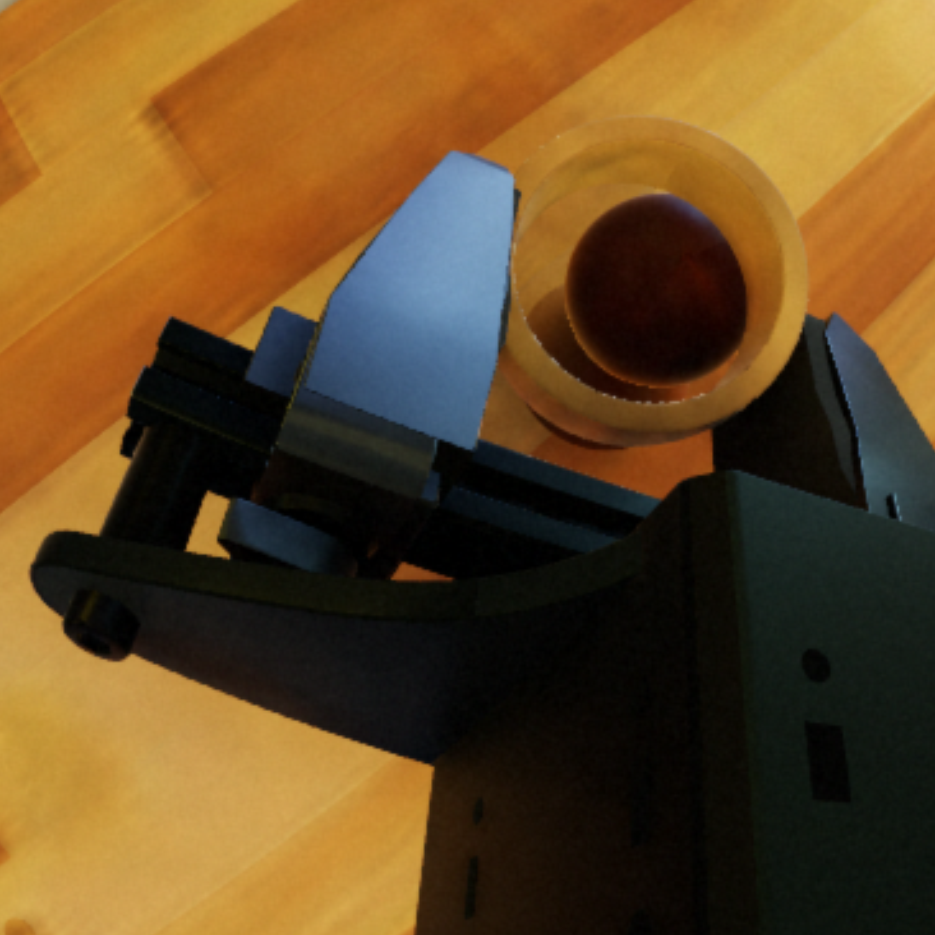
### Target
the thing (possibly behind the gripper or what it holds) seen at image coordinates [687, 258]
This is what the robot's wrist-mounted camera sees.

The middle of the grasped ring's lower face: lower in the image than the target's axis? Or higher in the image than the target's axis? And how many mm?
7 mm lower
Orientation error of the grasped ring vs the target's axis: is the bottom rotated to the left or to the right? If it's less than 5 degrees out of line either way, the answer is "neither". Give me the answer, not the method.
neither
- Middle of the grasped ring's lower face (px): (629, 297)
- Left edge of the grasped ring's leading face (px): (478, 289)
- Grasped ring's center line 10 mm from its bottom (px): (643, 277)
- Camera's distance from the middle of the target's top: 13.7 cm
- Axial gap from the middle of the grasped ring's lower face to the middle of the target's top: 3 mm
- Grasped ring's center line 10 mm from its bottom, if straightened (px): (644, 276)
